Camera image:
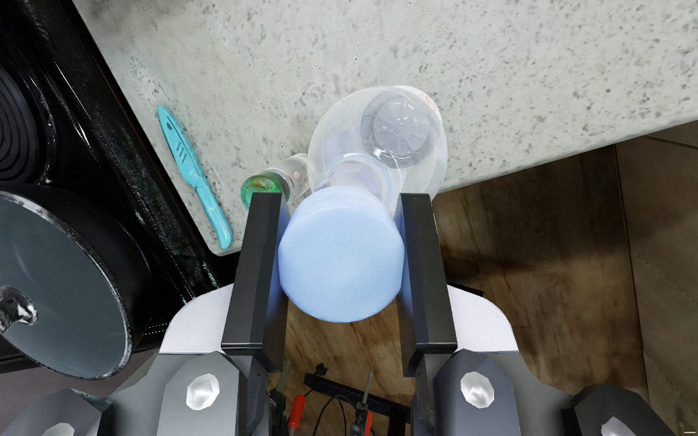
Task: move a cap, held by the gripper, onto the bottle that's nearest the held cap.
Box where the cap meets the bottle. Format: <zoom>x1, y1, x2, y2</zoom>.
<zoom>270, 110, 500, 340</zoom>
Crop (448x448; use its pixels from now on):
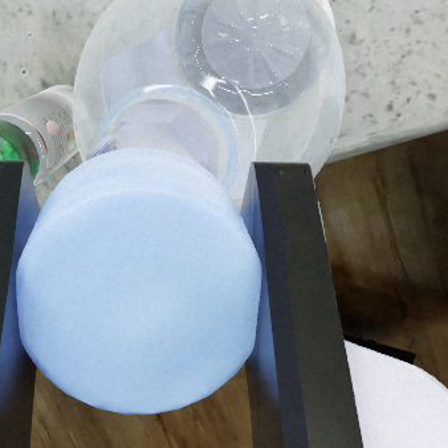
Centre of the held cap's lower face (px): (139, 250)
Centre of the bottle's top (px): (145, 182)
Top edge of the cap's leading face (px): (139, 146)
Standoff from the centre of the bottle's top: 28.7 mm
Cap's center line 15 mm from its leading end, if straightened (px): (109, 303)
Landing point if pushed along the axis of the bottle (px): (178, 184)

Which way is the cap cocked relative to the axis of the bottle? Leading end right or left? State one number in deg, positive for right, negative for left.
-14.4

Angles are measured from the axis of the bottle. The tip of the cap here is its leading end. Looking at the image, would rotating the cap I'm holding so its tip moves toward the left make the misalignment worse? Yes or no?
Yes

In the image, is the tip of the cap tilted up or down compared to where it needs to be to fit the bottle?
down

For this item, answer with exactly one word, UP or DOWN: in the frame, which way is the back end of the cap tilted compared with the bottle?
UP
